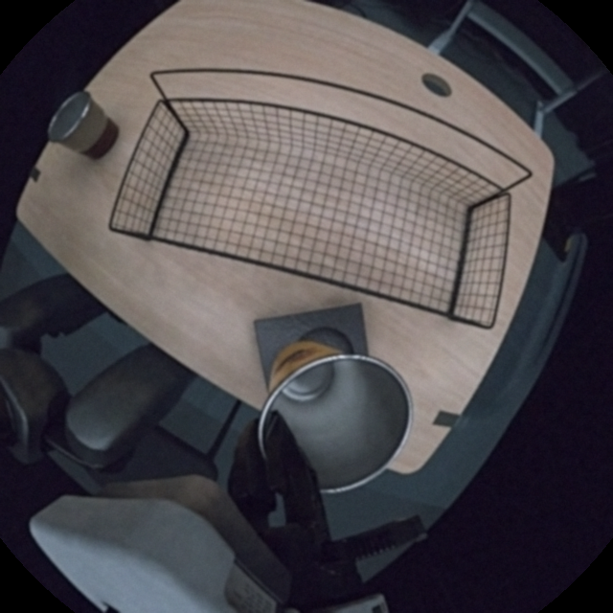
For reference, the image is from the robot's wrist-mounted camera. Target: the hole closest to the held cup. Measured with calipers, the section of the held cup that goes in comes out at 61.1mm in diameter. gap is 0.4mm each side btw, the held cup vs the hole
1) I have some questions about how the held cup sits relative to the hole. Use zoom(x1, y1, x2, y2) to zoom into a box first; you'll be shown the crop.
zoom(200, 280, 410, 490)
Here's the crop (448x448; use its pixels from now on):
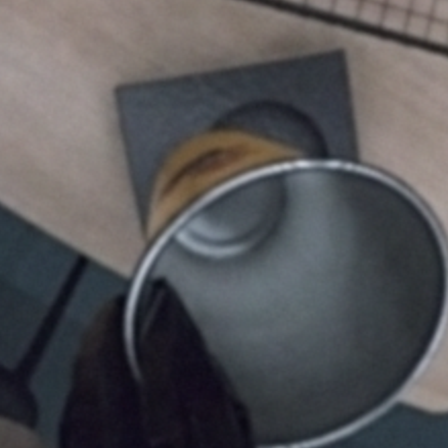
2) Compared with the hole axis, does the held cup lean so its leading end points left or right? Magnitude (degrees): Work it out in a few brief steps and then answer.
Leading end at [223, 198]
50 mm back along its center line: [248, 239]
If it were straight, that would be at [227, 242]
The difference has a component of 21.3 px right
At about 2.94 px/mm, that's 21.3 / 2.94 = 7.2 mm
Its tail end leans asin(7.2 / 50) = 8° that way, so its leading end points left
Answer: Left, 8°
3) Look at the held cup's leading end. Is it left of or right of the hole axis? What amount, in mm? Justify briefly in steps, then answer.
Leading end at [223, 198], hole at [263, 165]
Gap along the axis ≈ 24.9 mm
Pushed straight in, it lands at [222, 182]
Its miss has a component of 44.3 px left
Scale that way ≈ 2.15 px/mm
Offset = 44.3 / 2.15 = 20.6 mm
Answer: Left, 20.6 mm
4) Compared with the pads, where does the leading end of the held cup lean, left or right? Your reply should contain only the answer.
Left
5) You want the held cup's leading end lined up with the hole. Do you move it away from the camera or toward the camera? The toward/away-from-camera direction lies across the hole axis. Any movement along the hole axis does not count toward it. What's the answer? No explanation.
Toward
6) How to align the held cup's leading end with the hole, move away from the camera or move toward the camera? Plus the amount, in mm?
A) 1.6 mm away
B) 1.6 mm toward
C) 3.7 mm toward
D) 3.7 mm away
C
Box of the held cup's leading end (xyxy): [155, 132, 289, 260]
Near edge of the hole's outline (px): [250, 101]
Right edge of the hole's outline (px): [327, 150]
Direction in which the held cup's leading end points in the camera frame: [-0.17, -0.04, 0.98]
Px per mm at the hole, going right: 2.1
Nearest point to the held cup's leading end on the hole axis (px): [269, 179]
